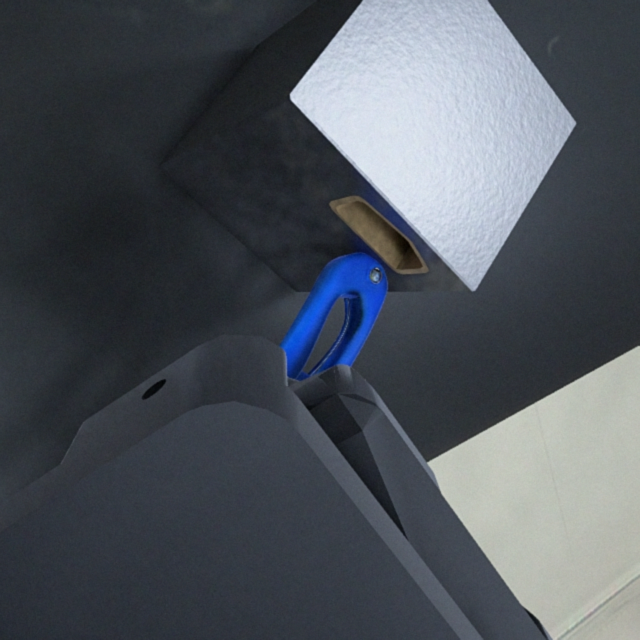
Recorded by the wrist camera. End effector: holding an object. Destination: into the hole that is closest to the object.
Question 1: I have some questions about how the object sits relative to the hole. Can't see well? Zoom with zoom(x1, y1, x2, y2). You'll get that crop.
zoom(170, 150, 450, 430)
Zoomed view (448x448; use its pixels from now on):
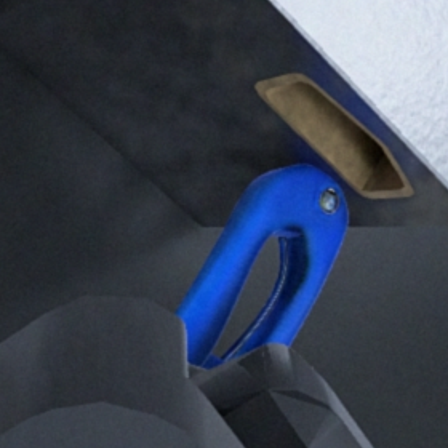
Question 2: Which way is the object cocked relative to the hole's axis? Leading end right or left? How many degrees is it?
Left, 4 deg
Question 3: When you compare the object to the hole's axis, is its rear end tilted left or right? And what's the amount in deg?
Right, 4 deg
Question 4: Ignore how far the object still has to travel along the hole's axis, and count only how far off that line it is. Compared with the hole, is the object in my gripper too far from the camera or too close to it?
It's too far from the camera.
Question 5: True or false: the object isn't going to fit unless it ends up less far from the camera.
True
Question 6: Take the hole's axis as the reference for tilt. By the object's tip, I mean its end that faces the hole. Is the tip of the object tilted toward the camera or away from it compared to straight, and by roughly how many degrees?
Away from the camera, 6°
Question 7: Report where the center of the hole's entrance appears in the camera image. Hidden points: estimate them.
x=339, y=139
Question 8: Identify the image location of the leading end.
x=318, y=178
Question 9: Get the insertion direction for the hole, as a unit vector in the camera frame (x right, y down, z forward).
[0.54, -0.80, 0.28]
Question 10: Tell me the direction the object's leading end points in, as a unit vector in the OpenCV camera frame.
[0.46, -0.80, 0.38]
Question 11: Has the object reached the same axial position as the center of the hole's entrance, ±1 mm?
Yes
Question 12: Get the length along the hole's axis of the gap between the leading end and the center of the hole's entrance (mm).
0.9 mm
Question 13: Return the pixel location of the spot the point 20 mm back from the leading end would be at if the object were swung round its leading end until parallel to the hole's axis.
x=253, y=276
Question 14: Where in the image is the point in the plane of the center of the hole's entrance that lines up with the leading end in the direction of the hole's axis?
x=321, y=174
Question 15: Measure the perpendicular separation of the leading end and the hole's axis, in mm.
15.3 mm
